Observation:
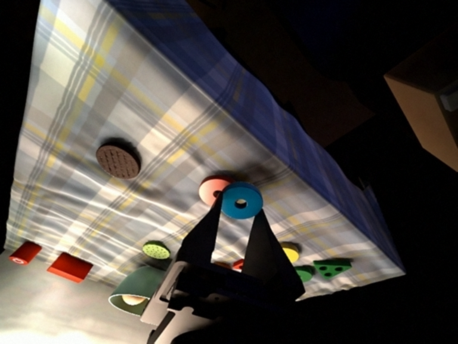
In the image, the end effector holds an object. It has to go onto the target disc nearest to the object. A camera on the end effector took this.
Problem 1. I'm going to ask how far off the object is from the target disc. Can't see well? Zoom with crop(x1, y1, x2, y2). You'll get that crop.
crop(150, 100, 300, 250)
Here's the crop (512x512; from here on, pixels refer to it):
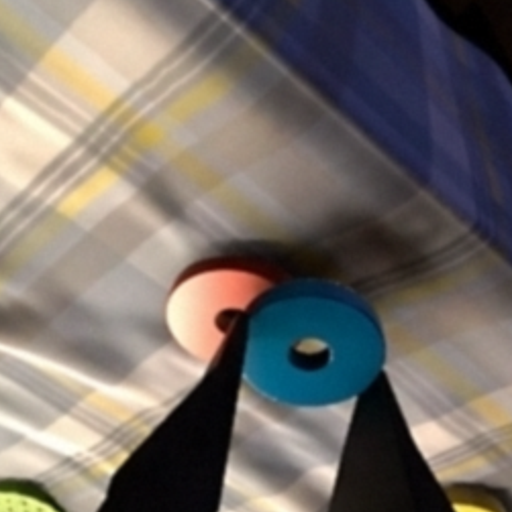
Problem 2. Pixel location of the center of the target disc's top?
(234, 322)
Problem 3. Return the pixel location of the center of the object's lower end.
(309, 336)
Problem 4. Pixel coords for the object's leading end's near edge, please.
(319, 278)
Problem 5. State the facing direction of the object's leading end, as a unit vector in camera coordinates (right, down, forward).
[0.06, -0.55, 0.83]
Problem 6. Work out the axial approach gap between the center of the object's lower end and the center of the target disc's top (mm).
6.2 mm
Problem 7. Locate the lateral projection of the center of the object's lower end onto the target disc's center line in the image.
(231, 337)
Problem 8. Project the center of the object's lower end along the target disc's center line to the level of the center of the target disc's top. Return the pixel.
(310, 322)
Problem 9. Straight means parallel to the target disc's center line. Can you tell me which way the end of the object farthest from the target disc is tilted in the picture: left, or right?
Right
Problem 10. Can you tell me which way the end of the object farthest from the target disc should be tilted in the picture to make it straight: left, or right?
Left
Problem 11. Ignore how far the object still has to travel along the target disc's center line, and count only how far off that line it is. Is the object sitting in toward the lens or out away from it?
in
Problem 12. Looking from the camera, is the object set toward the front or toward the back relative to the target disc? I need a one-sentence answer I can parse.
It is set toward the front.
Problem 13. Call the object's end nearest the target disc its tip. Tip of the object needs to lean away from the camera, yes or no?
No
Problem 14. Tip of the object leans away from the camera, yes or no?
Yes
